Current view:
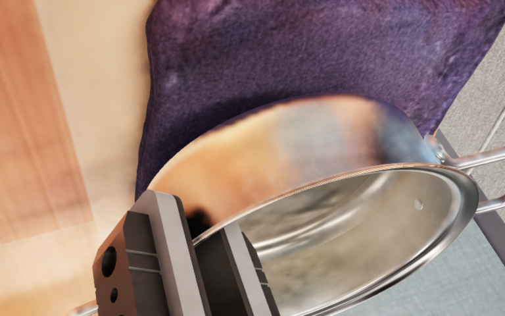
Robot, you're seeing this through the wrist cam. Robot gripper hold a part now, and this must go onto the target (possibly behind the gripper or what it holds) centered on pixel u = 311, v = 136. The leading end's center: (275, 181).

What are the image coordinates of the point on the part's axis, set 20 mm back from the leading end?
(298, 239)
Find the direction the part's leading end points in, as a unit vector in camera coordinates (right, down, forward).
[-0.31, -0.79, 0.52]
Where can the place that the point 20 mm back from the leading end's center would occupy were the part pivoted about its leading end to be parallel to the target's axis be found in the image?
(301, 236)
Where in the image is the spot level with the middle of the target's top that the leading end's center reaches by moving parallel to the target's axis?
(262, 153)
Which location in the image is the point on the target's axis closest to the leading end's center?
(326, 164)
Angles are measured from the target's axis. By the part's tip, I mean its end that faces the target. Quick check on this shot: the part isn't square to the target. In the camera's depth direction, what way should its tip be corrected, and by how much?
Away from the camera, 3°
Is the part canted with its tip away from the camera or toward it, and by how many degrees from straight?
Tip toward the camera, 3°
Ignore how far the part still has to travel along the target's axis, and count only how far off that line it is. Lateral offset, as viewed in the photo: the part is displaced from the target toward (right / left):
Left
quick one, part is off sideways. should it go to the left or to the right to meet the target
to the right
